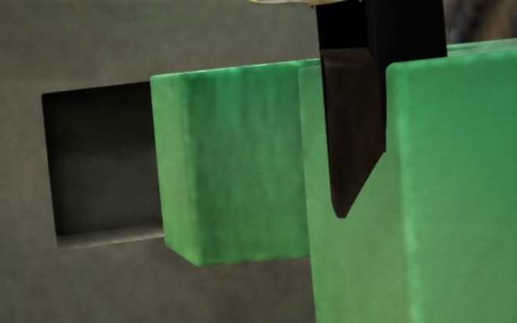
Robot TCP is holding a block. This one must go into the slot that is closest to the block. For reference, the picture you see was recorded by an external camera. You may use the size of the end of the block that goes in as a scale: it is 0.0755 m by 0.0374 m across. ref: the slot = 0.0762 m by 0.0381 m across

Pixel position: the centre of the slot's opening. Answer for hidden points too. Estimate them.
x=204, y=153
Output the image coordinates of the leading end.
x=321, y=142
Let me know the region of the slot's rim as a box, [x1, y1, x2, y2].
[38, 58, 359, 251]
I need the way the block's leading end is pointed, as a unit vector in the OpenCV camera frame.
[-0.21, -0.08, 0.97]
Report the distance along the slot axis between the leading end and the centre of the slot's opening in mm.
Can't tell exactly when looking along the axis: roughly 5 to 37 mm. A side view would help.
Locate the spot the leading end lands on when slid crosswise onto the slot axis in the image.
x=234, y=161
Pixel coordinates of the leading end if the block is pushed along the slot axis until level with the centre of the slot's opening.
x=283, y=135
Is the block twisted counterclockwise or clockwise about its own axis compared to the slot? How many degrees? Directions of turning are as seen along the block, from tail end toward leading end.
0 degrees
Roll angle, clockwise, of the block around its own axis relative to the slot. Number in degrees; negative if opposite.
0
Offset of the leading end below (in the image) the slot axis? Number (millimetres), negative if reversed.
-4
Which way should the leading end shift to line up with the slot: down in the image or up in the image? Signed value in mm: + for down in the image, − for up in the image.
+4
